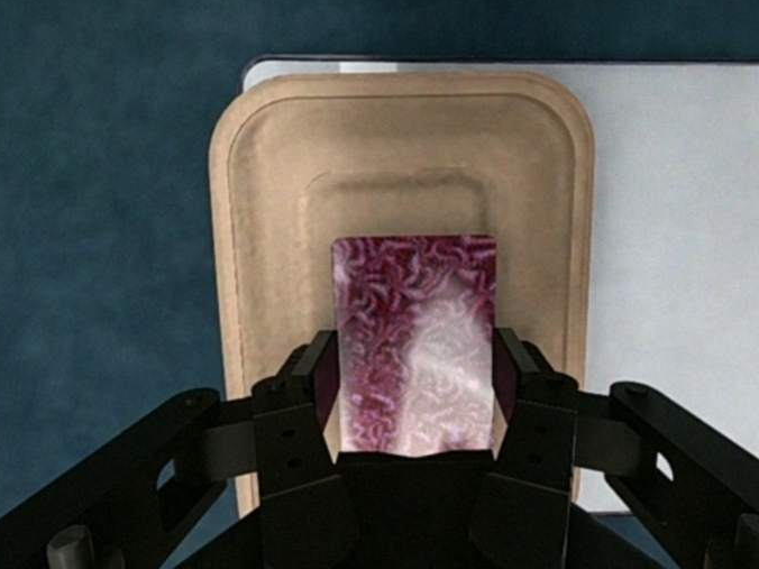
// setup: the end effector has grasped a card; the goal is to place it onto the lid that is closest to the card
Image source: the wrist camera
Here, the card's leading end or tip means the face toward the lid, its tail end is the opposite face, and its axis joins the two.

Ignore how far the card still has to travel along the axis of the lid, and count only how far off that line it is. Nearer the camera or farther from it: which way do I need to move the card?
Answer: Nearer the camera.
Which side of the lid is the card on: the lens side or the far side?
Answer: the far side
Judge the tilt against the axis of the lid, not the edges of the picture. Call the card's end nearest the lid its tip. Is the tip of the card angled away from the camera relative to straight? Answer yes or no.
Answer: no
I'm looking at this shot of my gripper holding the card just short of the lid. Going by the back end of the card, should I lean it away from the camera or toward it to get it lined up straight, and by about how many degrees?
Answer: Toward the camera, 2°
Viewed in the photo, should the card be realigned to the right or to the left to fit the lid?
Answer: Left
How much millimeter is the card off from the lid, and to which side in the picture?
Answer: 6.2 mm to the right
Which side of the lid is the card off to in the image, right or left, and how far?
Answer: Right, 6.2 mm
